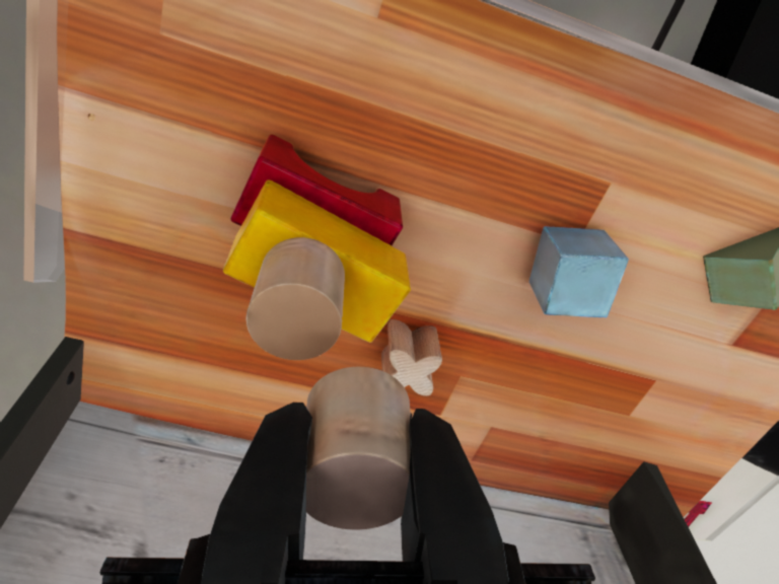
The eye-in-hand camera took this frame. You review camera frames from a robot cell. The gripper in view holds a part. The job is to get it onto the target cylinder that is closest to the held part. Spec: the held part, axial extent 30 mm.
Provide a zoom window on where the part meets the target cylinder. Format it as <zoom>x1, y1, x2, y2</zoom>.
<zoom>100, 194, 490, 584</zoom>
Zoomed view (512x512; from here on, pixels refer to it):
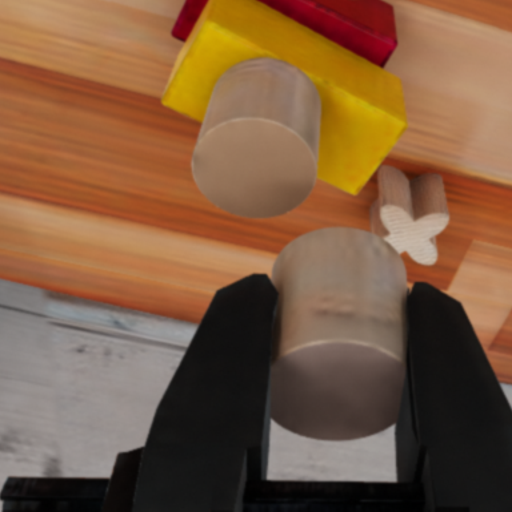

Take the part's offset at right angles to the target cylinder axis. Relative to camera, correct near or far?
Near

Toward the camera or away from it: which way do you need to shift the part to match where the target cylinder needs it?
Toward

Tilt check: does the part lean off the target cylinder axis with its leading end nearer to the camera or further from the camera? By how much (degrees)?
1° nearer

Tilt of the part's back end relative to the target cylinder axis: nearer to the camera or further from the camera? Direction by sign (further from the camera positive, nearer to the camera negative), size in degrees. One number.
1

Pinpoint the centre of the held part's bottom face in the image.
(339, 276)

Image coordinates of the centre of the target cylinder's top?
(254, 171)

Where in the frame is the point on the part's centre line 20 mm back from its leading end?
(338, 349)

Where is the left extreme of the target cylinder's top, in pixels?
(190, 165)

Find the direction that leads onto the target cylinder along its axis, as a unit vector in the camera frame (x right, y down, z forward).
[-0.04, -0.54, 0.84]

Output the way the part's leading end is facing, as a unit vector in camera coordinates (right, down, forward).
[-0.03, -0.55, 0.84]

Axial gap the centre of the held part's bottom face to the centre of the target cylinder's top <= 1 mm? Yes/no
No

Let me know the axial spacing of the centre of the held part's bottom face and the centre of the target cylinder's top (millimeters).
19.8

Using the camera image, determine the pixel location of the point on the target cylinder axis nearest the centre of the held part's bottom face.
(244, 227)

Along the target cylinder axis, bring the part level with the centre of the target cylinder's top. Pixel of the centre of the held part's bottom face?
(339, 218)
